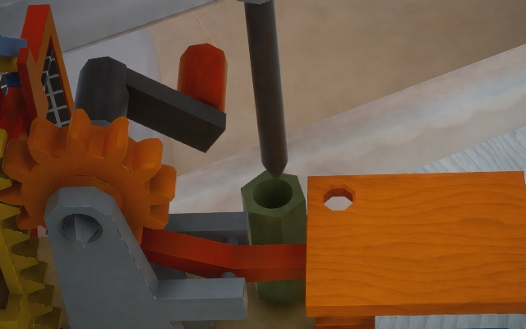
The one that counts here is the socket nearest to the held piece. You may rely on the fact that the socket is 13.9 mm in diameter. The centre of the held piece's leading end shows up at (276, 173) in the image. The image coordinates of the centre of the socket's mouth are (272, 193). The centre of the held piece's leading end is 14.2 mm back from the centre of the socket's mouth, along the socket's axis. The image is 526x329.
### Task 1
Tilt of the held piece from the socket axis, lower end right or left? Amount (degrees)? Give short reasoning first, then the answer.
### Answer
Lower end at (276, 173)
50 mm back along its center line: (265, 63)
If it were straight, that would be at (265, 63)
The difference has a component of 0.2 px right
At about 3.25 px/mm, that's 0.2 / 3.25 = 0.1 mm
Its top leans asin(0.1 / 50) = 0° that way
Final answer: 0°
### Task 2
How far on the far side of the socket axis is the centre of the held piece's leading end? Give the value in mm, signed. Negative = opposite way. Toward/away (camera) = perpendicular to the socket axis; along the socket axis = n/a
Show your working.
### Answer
Lower end at (276, 173), socket at (272, 193)
Gap along the axis ≈ 14.2 mm
Pushed straight in, it lands at (279, 202)
Its miss has a component of 9.3 px closer to the camera
Scale that way ≈ 2.16 px/mm
Offset = 9.3 / 2.16 = 4.3 mm
Final answer: -4.3
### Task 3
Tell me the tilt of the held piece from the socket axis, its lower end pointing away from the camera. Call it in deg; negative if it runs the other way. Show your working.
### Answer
Lower end at (276, 173)
50 mm back along its center line: (265, 63)
If it were straight, that would be at (265, 63)
The difference has a component of 0.1 px farther from the camera
At about 2.19 px/mm, that's 0.1 / 2.19 = 0.0 mm
Its top leans asin(0.0 / 50) = 0° that way
Final answer: 0
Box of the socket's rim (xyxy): [252, 178, 293, 208]
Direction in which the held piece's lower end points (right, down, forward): [0.07, 0.69, 0.72]
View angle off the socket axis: 42°
